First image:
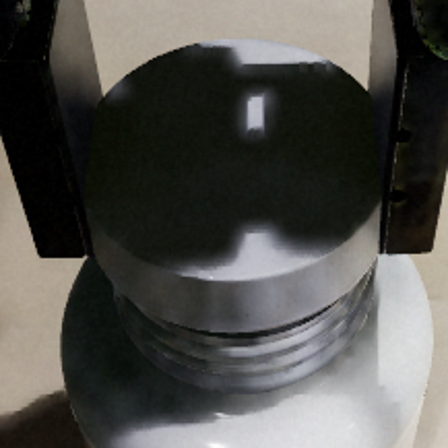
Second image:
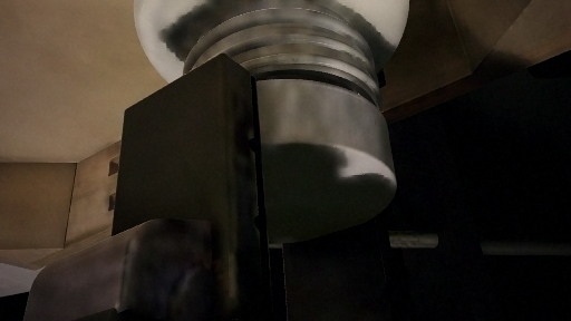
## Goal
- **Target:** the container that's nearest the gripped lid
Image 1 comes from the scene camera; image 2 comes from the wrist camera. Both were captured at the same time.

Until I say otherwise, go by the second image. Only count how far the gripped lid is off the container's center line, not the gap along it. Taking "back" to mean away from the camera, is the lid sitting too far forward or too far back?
too far back
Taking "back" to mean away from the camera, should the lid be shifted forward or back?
forward
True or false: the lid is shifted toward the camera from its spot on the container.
False
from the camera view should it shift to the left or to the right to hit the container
to the right
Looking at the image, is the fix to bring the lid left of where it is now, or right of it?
The fix is to bring it right.
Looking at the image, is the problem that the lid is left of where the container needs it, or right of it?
It's left of it.
